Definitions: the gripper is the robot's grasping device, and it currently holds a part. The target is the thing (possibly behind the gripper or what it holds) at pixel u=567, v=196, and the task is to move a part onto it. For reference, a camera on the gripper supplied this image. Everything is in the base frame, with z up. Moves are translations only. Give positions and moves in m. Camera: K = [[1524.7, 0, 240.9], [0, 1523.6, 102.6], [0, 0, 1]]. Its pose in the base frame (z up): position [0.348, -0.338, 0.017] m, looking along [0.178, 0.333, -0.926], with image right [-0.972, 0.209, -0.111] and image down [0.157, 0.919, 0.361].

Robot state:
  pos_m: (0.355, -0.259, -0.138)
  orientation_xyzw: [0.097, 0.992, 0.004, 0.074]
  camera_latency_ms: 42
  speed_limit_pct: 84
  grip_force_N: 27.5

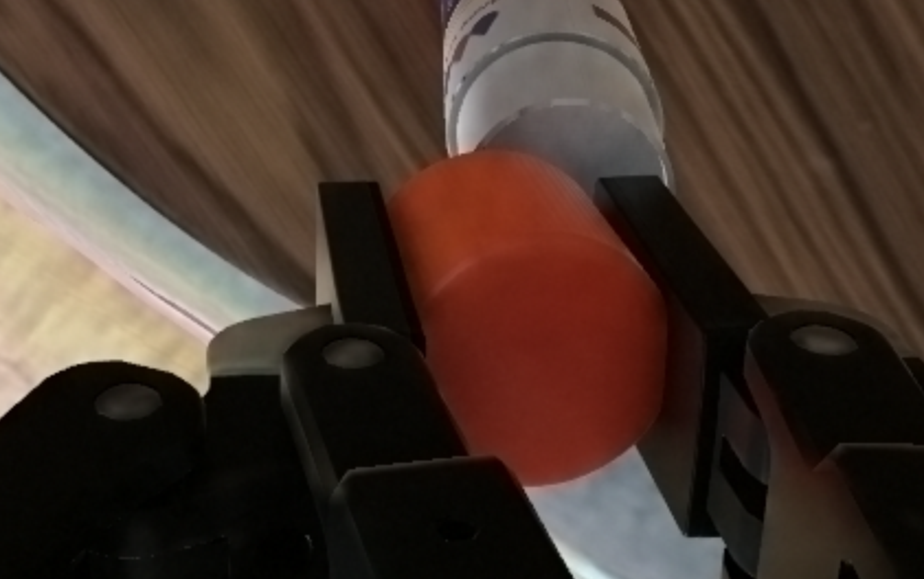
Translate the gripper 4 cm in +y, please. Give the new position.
(0.355, -0.219, -0.138)
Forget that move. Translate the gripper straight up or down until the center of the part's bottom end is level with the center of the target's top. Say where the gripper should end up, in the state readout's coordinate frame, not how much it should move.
(0.355, -0.259, -0.145)
